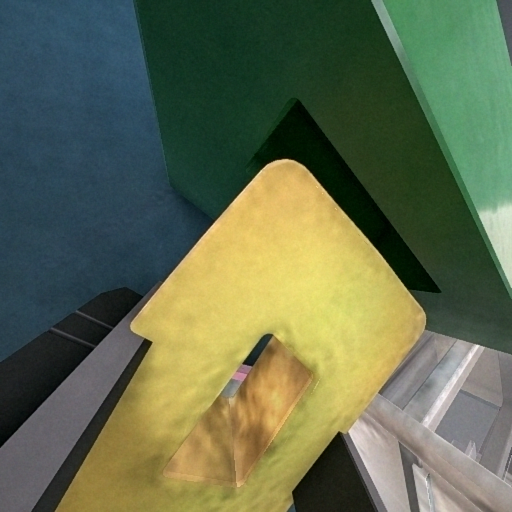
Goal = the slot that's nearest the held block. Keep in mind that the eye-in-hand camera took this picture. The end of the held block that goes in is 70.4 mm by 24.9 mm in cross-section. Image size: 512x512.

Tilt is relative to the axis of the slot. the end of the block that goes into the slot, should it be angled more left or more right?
left
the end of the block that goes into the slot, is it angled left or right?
right
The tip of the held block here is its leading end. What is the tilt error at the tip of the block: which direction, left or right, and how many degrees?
Right, 11°
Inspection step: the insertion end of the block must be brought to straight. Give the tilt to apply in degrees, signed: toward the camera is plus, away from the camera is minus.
-10°
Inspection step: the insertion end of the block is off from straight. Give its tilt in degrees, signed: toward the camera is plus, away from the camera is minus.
10°
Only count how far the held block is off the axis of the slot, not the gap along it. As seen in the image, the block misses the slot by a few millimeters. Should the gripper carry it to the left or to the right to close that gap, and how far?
To the left, 1.4 mm
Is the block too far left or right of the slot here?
right
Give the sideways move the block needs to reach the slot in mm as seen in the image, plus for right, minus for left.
-1.4 mm
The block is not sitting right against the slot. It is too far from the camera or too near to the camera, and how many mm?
Too far from the camera, by 1.8 mm.
